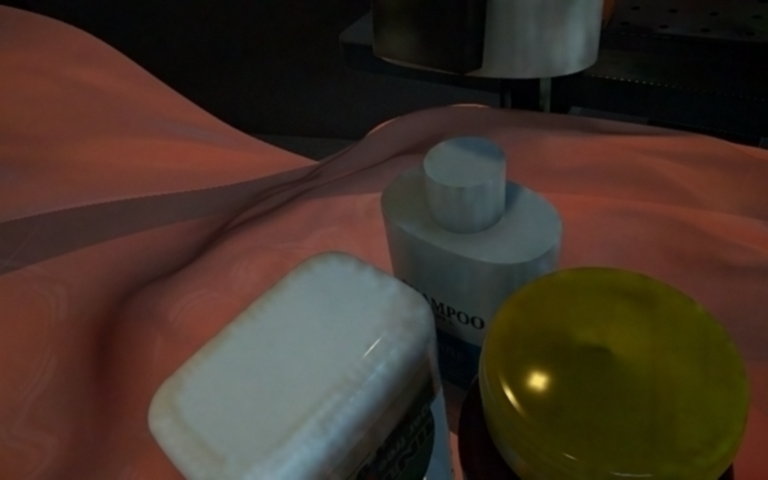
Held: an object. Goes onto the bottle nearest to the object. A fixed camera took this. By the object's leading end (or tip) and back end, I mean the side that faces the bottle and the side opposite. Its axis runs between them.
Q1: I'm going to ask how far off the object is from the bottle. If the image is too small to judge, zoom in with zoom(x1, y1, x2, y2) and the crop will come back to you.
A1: zoom(330, 0, 700, 370)
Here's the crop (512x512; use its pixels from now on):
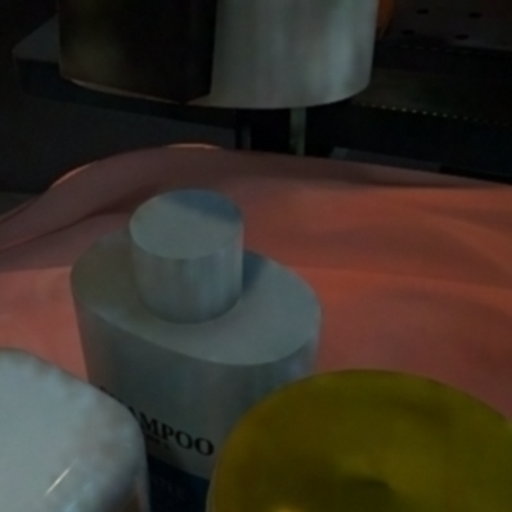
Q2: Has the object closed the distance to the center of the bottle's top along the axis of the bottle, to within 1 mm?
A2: No
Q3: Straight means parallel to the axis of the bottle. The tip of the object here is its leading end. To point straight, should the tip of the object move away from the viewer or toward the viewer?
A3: away
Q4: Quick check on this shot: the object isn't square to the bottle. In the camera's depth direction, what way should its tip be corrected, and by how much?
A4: Away from the camera, 15°
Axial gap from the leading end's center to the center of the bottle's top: 21.1 mm
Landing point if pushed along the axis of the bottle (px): (210, 197)
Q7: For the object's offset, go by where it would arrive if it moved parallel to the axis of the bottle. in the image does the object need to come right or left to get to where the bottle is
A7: left
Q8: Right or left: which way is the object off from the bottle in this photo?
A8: It's off to the right.
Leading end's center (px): (207, 77)
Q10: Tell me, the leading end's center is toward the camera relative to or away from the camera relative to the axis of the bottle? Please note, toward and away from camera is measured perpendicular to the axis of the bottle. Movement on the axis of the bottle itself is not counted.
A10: Away
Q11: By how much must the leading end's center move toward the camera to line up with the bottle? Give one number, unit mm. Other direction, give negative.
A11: 6.3
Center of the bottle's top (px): (185, 222)
